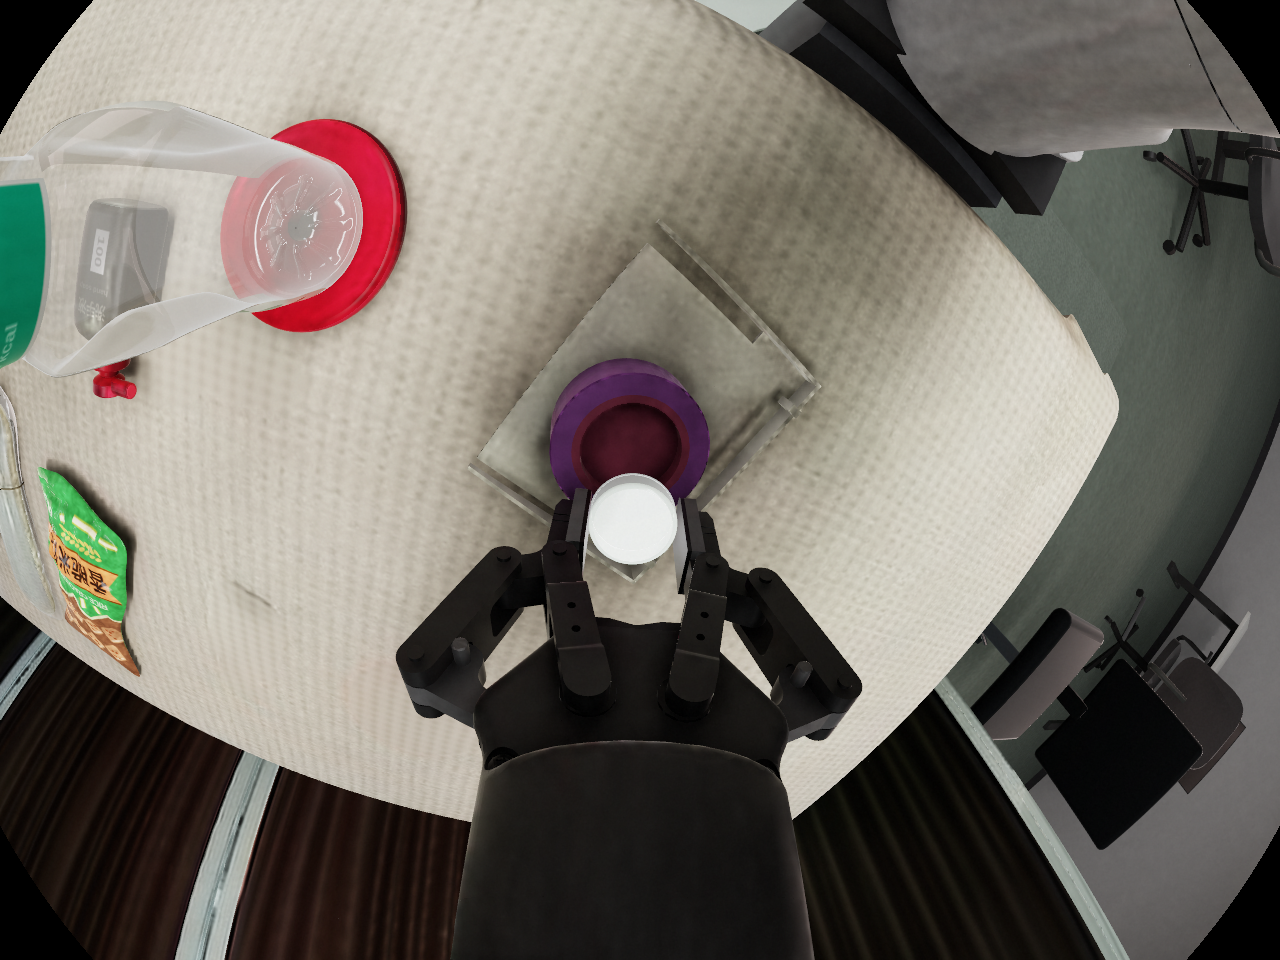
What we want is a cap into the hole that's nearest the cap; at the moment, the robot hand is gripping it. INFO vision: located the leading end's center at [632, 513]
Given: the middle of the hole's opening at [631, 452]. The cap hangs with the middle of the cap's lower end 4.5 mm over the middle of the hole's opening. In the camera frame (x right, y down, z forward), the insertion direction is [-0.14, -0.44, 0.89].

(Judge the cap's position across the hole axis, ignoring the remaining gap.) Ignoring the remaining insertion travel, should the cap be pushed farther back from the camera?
No.
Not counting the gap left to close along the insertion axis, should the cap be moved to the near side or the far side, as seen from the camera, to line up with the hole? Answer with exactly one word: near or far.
near
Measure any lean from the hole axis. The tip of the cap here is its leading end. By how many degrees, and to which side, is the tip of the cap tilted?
5° to the right
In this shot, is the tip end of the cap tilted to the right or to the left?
It's tilted to the right.
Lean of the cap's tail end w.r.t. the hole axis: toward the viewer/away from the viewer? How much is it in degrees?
9° toward
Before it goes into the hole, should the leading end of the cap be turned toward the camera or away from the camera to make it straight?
toward
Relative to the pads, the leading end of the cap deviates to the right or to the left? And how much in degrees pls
0°
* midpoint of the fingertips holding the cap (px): [633, 519]
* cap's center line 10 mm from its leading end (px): [632, 523]
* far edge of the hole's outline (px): [643, 495]
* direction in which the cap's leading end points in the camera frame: [-0.02, -0.33, 0.94]
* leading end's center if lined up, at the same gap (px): [632, 456]
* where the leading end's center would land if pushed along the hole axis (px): [631, 508]
